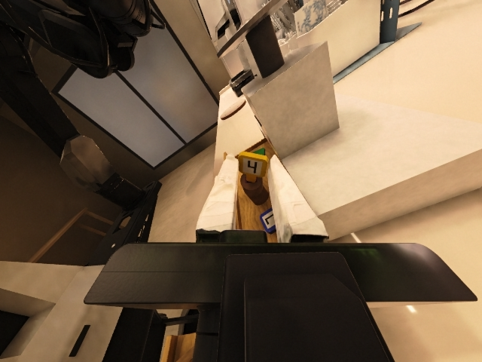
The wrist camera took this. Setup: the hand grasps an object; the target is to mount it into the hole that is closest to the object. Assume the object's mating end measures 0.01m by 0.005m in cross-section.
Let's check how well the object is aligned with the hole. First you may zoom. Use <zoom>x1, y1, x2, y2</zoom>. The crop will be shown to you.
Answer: <zoom>210, 120, 310, 220</zoom>
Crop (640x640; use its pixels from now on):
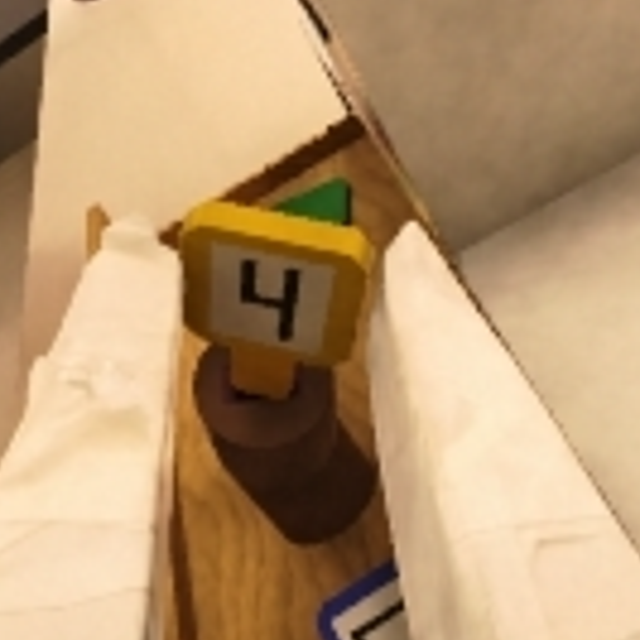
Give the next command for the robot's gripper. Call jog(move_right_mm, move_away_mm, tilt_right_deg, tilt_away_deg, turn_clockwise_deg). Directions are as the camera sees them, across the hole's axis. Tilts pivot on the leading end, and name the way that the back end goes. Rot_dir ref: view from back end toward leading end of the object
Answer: jog(0.4, 2.2, -10, -9, -17)
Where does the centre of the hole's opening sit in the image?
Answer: [262, 381]
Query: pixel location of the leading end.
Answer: [261, 388]
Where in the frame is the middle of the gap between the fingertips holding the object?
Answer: [269, 246]
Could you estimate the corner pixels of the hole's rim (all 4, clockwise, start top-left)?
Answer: [228, 367], [294, 361], [296, 395], [230, 401]
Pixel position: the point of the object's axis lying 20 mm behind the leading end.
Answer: [269, 314]
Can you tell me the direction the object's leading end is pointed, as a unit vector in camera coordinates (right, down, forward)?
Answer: [0.00, 0.55, 0.84]
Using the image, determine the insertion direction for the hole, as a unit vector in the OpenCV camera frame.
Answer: [0.15, 0.38, 0.91]
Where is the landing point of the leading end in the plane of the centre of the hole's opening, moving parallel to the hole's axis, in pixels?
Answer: [262, 393]
